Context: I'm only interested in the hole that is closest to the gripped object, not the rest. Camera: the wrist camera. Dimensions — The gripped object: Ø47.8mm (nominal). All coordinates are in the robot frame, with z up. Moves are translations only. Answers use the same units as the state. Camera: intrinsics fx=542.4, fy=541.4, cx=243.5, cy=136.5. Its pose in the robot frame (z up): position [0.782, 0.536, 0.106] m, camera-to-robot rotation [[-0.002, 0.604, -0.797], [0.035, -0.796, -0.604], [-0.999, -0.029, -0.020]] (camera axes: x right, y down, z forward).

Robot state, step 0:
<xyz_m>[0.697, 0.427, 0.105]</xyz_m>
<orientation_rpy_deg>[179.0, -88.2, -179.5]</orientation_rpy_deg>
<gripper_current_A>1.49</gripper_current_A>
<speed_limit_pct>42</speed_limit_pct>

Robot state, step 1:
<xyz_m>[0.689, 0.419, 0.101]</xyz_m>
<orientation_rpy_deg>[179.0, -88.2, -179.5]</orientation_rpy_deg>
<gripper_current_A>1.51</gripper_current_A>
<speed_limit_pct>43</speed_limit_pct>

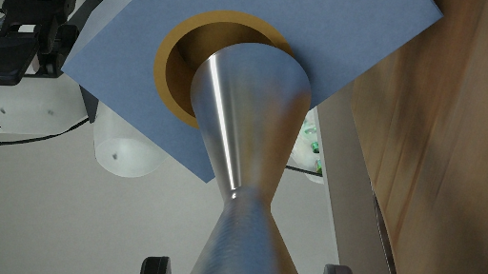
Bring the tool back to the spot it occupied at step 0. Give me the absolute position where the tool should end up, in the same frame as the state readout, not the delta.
[0.697, 0.427, 0.105]
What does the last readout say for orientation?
[179.0, -88.2, -179.5]
